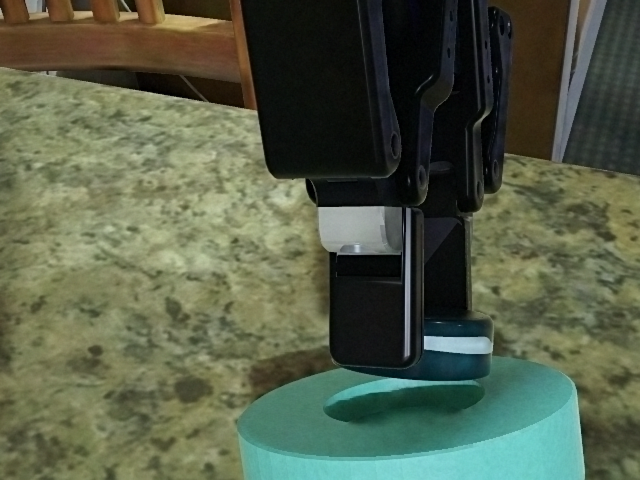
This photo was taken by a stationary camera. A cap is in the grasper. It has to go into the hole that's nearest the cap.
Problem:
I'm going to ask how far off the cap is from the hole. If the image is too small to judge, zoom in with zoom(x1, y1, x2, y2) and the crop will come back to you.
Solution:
zoom(220, 110, 590, 480)
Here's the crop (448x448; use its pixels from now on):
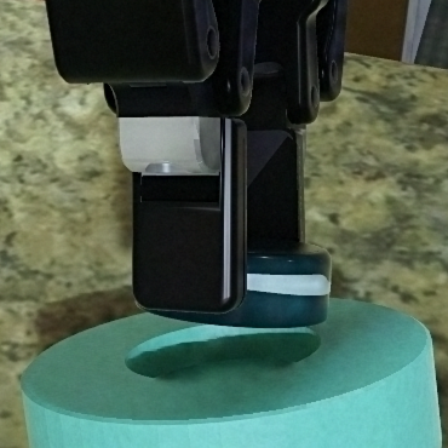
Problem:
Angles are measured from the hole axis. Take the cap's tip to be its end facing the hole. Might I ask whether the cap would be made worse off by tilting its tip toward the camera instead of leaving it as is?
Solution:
Yes
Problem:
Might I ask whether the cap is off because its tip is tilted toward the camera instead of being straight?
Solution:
Yes
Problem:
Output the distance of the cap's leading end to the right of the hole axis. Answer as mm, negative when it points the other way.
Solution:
2.8
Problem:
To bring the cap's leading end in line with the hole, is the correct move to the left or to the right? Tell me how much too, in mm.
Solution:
Left, 2.8 mm
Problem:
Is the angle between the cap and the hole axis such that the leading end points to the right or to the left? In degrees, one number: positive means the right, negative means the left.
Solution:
-10.7
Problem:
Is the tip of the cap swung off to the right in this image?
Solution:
No.
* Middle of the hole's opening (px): (222, 348)
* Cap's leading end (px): (230, 310)
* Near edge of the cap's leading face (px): (235, 327)
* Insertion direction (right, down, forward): [0.13, 0.99, 0.11]
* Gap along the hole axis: 8.3 mm
